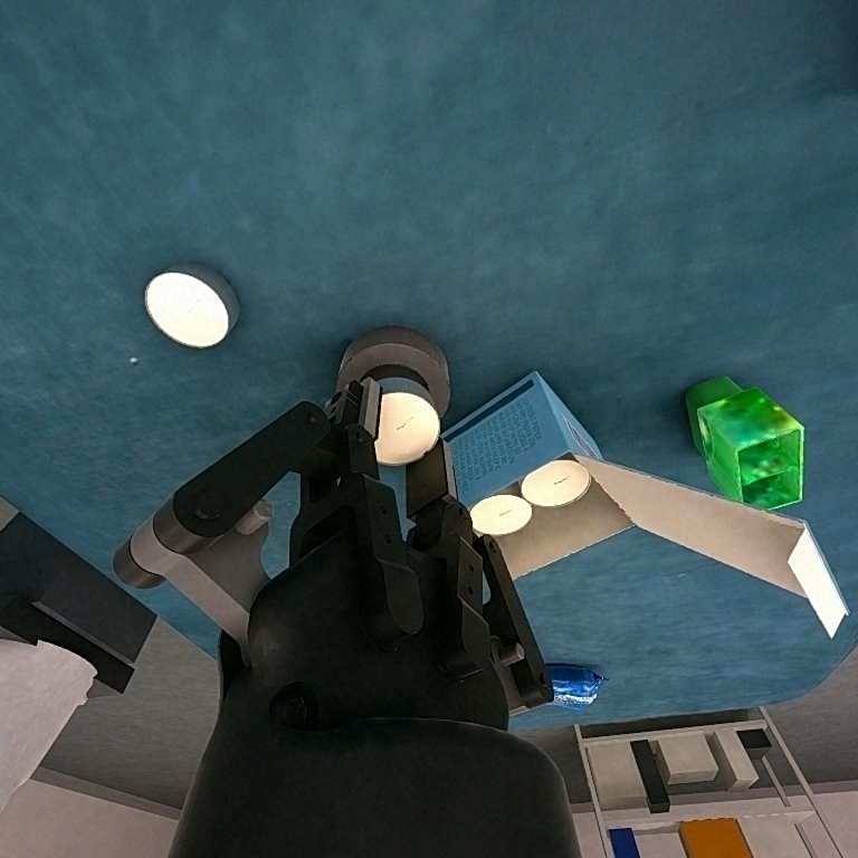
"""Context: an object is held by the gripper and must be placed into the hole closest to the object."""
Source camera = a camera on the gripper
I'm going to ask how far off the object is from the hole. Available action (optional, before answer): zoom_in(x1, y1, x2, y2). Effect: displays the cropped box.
zoom_in(300, 300, 500, 500)
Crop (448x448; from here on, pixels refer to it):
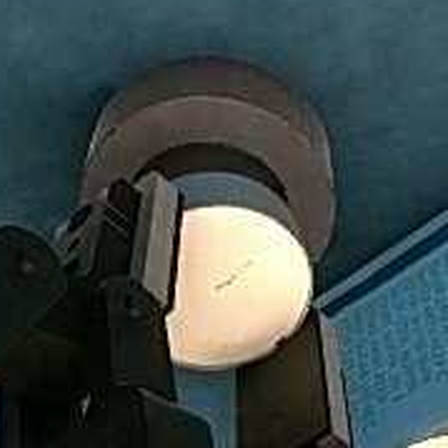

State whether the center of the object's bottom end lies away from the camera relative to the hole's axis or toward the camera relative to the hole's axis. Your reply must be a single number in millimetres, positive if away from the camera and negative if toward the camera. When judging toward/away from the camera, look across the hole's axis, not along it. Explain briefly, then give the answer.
Leading end at [211, 254], hole at [207, 213]
Gap along the axis ≈ 31.7 mm
Pushed straight in, it lands at [216, 174]
Its miss has a component of 40.2 px toward the camera
Scale that way ≈ 3.52 px/mm
Offset = 40.2 / 3.52 = 11.4 mm
So: -11.4

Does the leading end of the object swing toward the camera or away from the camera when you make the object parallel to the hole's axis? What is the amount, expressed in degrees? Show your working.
Leading end at [211, 254]
10 mm back along its center line: [215, 278]
If it were straight, that would be at [208, 283]
The difference has a component of 5.1 px toward the camera
At about 3.92 px/mm, that's 5.1 / 3.92 = 1.3 mm
Its tail end leans asin(1.3 / 10) = 7° that way, so its leading end points away from the camera
So: 7° toward

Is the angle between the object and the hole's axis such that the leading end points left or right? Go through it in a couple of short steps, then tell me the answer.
Leading end at [211, 254]
10 mm back along its center line: [215, 278]
If it were straight, that would be at [208, 283]
The difference has a component of 6.1 px right
At about 5.01 px/mm, that's 6.1 / 5.01 = 1.2 mm
Its tail end leans asin(1.2 / 10) = 7° that way, so its leading end points left
So: Left

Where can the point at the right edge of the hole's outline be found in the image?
[288, 220]

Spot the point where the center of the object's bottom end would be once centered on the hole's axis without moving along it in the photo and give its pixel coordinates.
[200, 295]
